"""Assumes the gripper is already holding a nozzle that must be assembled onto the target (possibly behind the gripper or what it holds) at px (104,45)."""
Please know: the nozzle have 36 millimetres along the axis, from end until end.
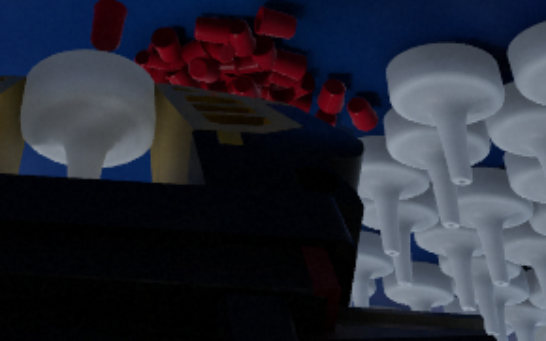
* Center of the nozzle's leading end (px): (90, 92)
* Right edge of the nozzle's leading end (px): (156, 100)
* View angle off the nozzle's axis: 54°
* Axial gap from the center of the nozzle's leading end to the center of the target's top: 7.7 mm
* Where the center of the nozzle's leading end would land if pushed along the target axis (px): (95, 64)
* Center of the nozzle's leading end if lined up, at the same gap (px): (99, 73)

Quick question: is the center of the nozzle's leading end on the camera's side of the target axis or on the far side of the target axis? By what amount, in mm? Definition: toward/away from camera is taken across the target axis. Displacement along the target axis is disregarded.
9.6 mm to the far side

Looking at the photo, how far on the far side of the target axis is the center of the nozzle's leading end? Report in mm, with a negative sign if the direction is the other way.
9.6

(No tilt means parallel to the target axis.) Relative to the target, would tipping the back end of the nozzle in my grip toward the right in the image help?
No

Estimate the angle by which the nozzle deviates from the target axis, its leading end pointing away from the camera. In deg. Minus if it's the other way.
8

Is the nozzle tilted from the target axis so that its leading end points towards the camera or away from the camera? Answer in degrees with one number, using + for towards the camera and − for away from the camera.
-8

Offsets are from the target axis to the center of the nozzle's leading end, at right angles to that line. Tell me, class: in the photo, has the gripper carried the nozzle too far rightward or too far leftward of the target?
It has carried it too far leftward.
